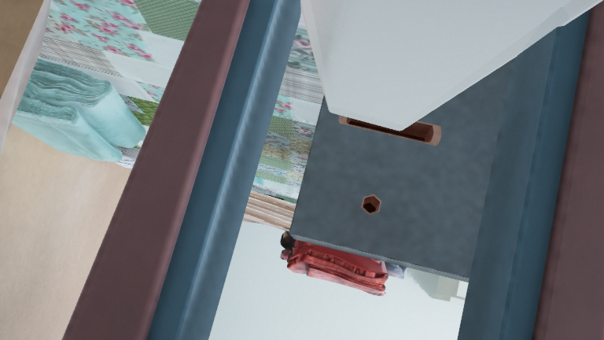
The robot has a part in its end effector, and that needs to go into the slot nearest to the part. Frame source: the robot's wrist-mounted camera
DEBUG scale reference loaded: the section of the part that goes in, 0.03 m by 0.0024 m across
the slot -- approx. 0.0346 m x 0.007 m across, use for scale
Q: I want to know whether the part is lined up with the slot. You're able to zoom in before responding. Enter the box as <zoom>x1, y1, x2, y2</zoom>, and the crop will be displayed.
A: <zoom>250, 0, 470, 220</zoom>
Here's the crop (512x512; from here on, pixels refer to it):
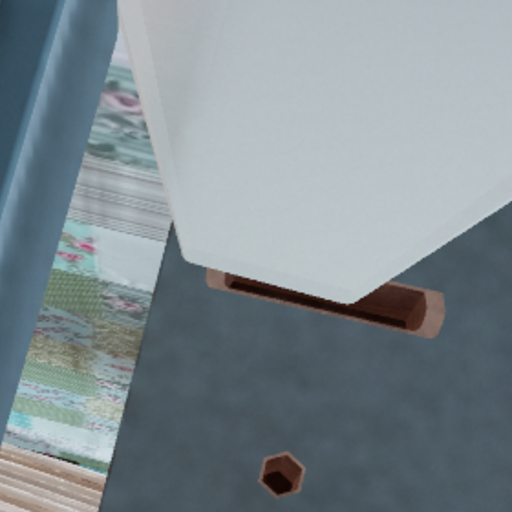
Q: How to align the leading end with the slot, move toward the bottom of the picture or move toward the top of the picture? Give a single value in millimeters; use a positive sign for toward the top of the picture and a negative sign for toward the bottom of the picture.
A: -2
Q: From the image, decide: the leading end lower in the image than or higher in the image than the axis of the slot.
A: higher
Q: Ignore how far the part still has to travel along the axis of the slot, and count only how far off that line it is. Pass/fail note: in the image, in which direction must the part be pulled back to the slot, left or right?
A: Right
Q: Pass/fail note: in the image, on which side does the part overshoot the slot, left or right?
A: Left
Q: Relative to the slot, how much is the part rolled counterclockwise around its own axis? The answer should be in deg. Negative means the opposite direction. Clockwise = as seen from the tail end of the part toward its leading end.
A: -2
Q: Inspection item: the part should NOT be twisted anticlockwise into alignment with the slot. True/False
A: False
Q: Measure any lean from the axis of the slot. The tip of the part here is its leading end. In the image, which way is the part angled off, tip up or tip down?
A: Tip up
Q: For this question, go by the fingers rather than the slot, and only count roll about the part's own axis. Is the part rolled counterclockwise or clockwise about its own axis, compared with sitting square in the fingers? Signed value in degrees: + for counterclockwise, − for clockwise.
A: -1
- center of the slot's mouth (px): (325, 289)
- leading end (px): (268, 276)
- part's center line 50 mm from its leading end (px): (282, 245)
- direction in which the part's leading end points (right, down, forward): [0.06, 0.00, 1.00]
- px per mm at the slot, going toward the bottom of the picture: 5.7
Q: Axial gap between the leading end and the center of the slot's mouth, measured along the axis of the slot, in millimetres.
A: Can't tell exactly when looking along the axis: probably 0 to 12 mm. A side view would help.
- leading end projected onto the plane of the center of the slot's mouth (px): (267, 281)
